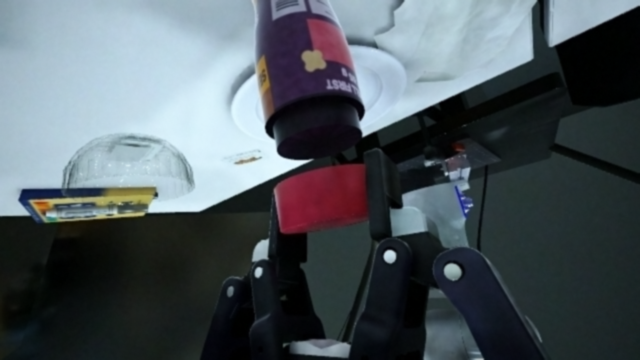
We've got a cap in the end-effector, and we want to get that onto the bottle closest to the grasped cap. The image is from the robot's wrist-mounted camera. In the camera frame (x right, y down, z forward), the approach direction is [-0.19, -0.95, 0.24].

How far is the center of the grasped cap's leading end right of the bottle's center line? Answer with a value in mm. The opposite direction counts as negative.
-0.4
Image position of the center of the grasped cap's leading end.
(326, 181)
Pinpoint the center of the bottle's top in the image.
(319, 144)
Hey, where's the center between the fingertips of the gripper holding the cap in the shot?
(332, 171)
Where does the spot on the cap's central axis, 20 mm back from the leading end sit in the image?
(334, 223)
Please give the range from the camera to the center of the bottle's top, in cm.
13.4 cm
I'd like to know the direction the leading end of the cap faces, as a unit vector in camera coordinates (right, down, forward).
[-0.18, -0.95, 0.24]
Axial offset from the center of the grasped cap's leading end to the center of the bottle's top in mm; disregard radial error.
18.7 mm
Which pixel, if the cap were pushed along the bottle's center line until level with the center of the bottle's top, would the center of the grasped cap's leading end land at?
(319, 145)
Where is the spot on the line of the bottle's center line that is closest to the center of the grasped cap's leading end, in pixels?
(327, 181)
